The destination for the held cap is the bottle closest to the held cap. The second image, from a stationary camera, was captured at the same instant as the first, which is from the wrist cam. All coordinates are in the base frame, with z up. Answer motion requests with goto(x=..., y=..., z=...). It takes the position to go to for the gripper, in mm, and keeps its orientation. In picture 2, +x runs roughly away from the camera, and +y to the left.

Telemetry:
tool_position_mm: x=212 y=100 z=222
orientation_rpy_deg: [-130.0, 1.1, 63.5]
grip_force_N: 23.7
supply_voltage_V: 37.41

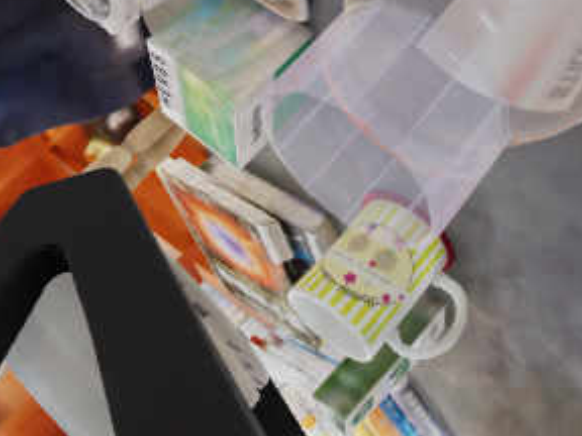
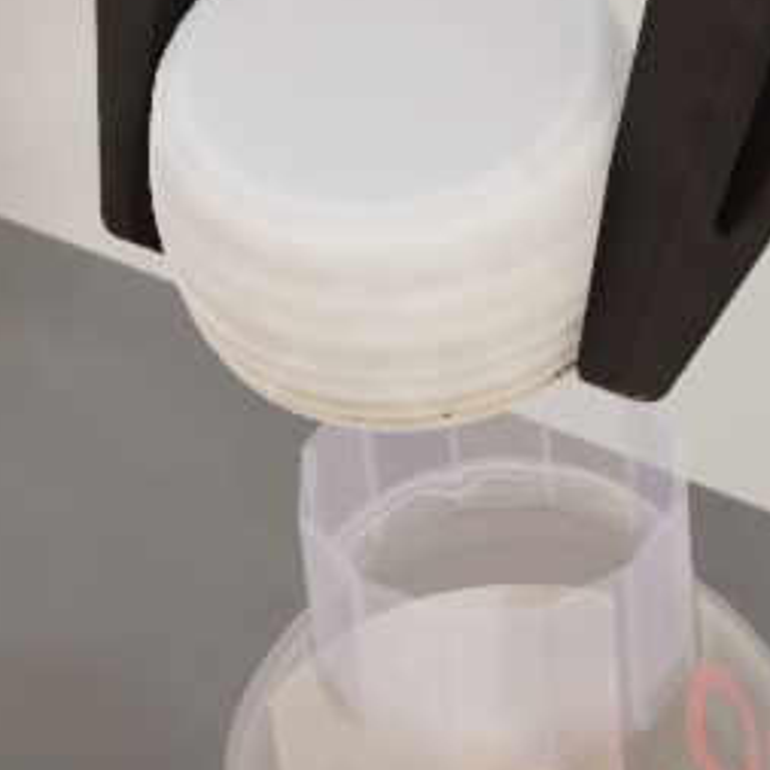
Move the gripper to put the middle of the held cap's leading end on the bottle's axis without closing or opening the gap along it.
goto(x=217, y=95, z=222)
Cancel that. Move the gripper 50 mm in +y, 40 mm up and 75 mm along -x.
goto(x=137, y=150, z=262)
